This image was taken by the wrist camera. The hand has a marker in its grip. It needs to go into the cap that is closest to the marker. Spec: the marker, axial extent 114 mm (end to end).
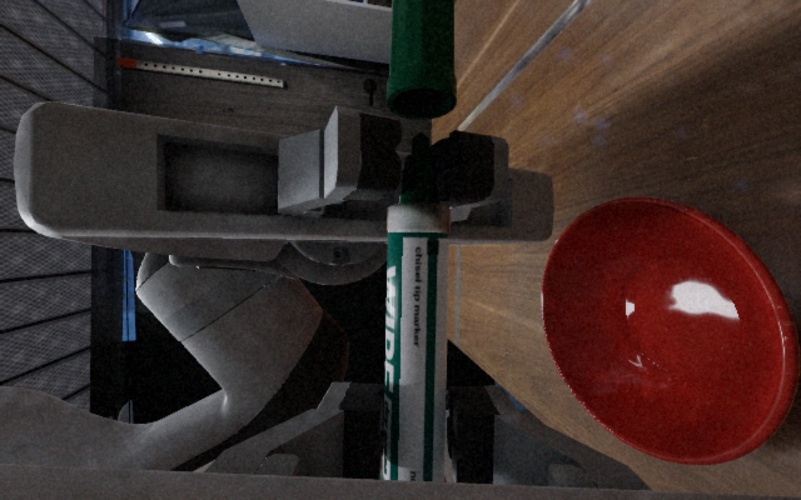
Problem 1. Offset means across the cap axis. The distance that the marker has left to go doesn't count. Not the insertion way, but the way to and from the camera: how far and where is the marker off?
3.3 mm too far from the camera
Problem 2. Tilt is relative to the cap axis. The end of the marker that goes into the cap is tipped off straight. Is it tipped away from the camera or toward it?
toward
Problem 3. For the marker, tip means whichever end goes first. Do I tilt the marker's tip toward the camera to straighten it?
No.
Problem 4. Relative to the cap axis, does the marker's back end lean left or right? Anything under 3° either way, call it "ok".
ok
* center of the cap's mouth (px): (421, 104)
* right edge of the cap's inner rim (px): (451, 103)
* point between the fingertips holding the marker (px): (415, 407)
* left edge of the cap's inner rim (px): (392, 104)
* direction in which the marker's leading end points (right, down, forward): [0.02, -1.00, -0.02]
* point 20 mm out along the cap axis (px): (420, 182)
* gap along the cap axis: 5.7 mm
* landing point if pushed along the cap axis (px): (420, 110)
